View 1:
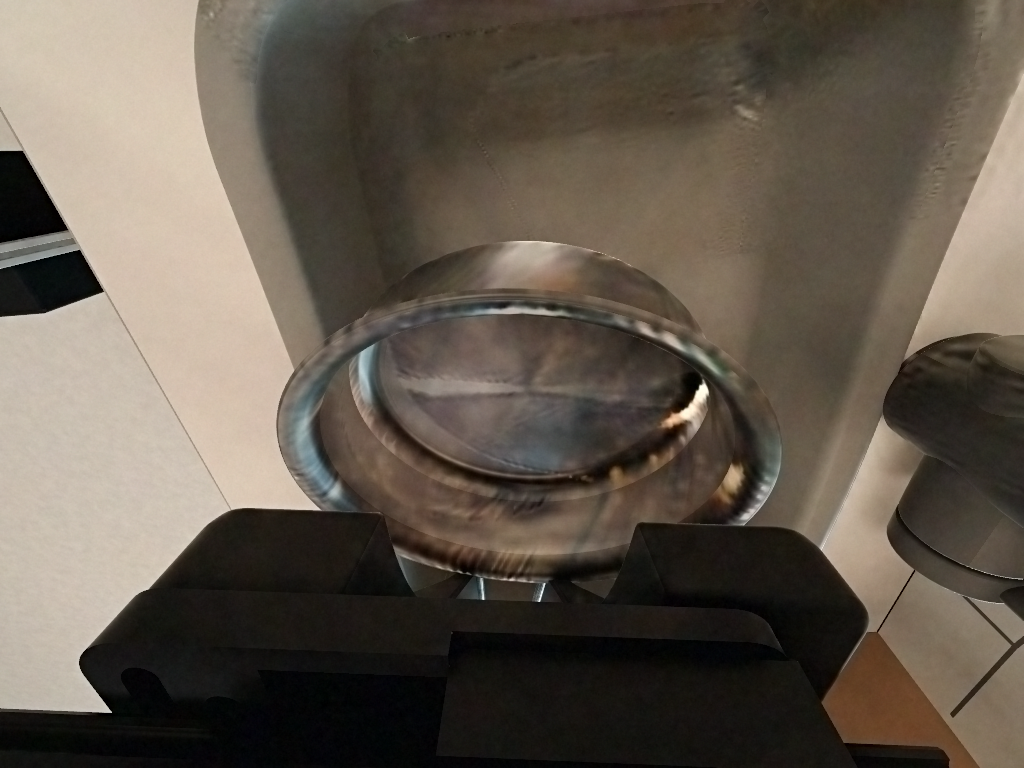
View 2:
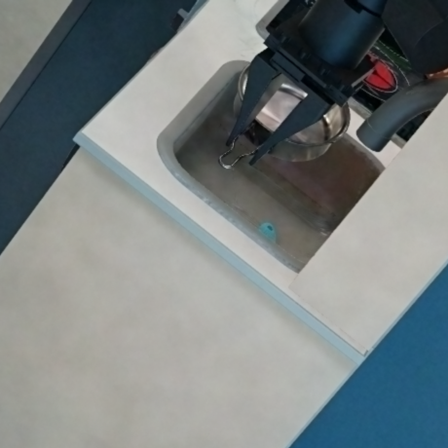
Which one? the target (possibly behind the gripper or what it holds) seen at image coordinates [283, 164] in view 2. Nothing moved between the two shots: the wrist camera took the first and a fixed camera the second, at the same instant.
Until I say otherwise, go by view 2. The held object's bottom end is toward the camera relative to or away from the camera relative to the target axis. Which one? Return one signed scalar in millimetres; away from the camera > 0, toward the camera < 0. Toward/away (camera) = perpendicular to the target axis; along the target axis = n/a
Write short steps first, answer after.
View 2: leading end at (280, 124), target at (283, 164)
View 1: leading end at (526, 390), target at (598, 417)
Let g be the gap along the axis, d the offset away from view 2's camera, and s the offset to the right in view 2
s ≈ -22.3 mm
In view 2 it looks 24.4 mm out along the axis: 0.89 g + 0.46 d = 24.4
In view 1 it looks -11.9 mm out along the axis: 0.59 g - 0.78 d + 0.22 s = -11.9
Solving: g = 16.4 mm, d = 21.4 mm
Answer: 21.4

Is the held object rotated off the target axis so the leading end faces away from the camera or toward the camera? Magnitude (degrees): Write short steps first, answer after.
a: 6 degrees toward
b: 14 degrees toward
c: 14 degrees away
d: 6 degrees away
If it were straight, the held object would be seen about 63° from end-on
It's seen about 49° from end-on
Its tail end leans 63 - 49 = 14° toward the camera, so its leading end points away from the camera
Answer: c

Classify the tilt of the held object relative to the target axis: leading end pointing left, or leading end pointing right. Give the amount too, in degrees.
Right, 6 degrees
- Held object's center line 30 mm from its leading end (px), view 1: (517, 492)
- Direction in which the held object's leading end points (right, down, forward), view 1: [0.09, -0.70, 0.71]
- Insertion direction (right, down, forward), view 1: [0.00, -0.49, 0.87]
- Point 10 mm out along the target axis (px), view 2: (290, 156)
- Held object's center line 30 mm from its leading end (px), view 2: (294, 100)
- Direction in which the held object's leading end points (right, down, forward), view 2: [-0.39, 0.61, 0.69]
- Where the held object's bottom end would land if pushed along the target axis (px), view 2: (269, 138)
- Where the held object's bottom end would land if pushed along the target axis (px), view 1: (524, 362)
